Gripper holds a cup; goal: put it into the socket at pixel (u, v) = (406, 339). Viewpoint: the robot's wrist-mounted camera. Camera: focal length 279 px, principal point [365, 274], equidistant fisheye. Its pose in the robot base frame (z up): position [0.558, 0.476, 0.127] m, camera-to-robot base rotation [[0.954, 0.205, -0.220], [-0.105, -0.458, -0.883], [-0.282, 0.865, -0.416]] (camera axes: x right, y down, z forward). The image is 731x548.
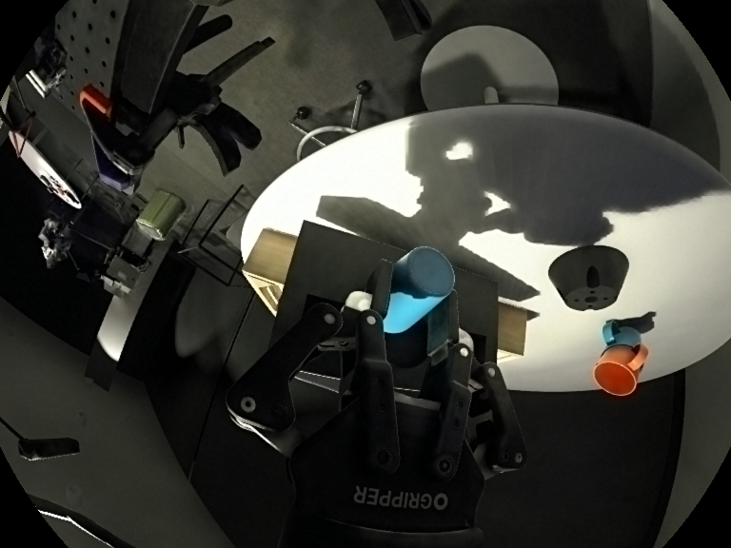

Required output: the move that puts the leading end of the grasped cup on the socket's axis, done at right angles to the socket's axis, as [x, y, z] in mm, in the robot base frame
[18.5, -8.7, 17.6]

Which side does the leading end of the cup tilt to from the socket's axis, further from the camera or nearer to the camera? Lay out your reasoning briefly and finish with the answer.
Leading end at [390, 304]
50 mm back along its center line: [428, 273]
If it were straight, that would be at [427, 282]
The difference has a component of 4.6 px further from the camera
At about 1.52 px/mm, that's 4.6 / 1.52 = 3.0 mm
Its back end leans asin(3.0 / 50) = 3° that way, so its leading end points nearer to the camera
So: nearer

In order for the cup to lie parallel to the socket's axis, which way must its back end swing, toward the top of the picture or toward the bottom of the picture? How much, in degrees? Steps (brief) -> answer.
Leading end at [390, 304]
50 mm back along its center line: [428, 273]
If it were straight, that would be at [427, 282]
The difference has a component of 7.7 px toward the top of the picture
At about 1.87 px/mm, that's 7.7 / 1.87 = 4.1 mm
Its back end leans asin(4.1 / 50) = 5° that way, so its leading end points toward the bottom of the picture
So: 5° down

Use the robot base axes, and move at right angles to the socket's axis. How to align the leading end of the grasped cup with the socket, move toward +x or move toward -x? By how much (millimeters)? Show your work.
Move toward the bottom of the picture ≈ 26.6 mm, along [0.58, -0.27, 0.76]
Move further from the camera ≈ 4.3 mm, along [0.69, -0.32, -0.65]
x: 26.6 × 0.58 + 4.3 × 0.69 = 18.4 mm
So: 18.4 mm +x

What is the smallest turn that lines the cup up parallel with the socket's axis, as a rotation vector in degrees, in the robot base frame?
[5, -2, 0]

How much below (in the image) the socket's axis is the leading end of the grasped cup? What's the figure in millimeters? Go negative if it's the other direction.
-26.6

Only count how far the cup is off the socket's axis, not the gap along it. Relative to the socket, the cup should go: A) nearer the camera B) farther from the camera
B

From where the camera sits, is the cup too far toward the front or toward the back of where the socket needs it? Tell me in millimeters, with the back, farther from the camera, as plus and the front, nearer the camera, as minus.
-4.3 mm
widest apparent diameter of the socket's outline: 59 px
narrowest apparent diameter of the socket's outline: 52 px
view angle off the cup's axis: 31°
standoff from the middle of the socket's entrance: 6.3 mm
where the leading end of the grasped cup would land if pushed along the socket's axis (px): [387, 306]
